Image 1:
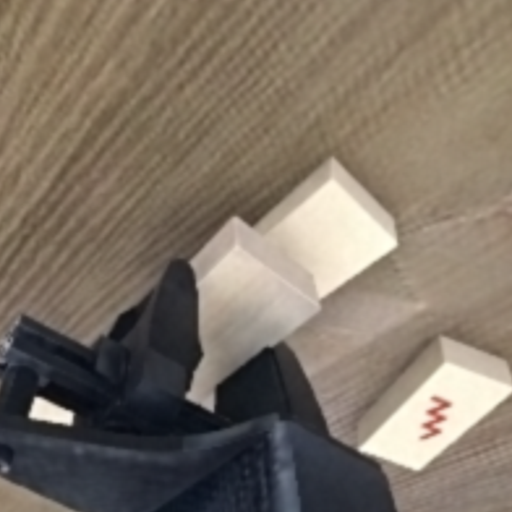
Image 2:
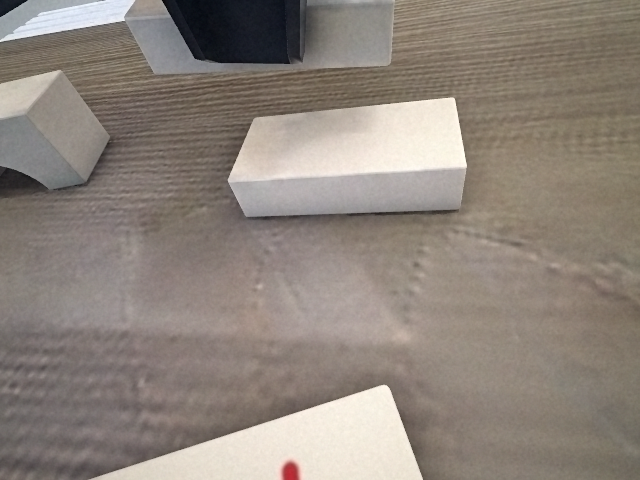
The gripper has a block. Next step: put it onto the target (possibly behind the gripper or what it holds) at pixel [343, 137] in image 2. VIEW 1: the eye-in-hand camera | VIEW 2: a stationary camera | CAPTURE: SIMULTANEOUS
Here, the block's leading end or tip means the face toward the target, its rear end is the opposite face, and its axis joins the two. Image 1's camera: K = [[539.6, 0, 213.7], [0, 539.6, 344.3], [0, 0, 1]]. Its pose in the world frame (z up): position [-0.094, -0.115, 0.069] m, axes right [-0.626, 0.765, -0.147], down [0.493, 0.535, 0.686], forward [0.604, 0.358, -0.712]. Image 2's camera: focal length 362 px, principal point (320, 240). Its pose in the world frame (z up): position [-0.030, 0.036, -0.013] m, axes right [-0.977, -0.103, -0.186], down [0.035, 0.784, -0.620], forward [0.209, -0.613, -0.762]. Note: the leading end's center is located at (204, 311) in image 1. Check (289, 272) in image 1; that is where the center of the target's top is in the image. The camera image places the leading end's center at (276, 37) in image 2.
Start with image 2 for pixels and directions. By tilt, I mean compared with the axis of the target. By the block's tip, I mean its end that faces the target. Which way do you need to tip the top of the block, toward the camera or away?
away

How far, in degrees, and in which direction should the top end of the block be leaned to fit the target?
3° to the left

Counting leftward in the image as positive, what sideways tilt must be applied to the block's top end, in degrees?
3°

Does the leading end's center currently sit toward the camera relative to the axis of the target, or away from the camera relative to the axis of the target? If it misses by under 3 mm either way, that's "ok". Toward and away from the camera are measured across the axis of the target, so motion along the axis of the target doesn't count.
Away

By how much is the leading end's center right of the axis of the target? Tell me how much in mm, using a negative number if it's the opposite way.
-11.8

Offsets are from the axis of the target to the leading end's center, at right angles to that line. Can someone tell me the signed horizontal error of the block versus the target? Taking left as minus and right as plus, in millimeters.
-11.8 mm
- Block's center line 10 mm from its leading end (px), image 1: (204, 334)
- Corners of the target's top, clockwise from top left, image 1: (193, 296), (331, 177), (401, 245), (258, 344)
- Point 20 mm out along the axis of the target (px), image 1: (286, 313)
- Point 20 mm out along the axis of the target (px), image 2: (331, 65)
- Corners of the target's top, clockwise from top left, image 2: (252, 116), (455, 95), (469, 167), (225, 181)
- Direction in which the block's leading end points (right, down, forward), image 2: [0.11, 0.52, 0.85]
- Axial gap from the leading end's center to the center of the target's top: 21.2 mm
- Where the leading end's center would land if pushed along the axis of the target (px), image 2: (295, 107)
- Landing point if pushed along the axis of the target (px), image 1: (215, 269)

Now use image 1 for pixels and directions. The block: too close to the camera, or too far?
Too far

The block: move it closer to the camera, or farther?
Closer
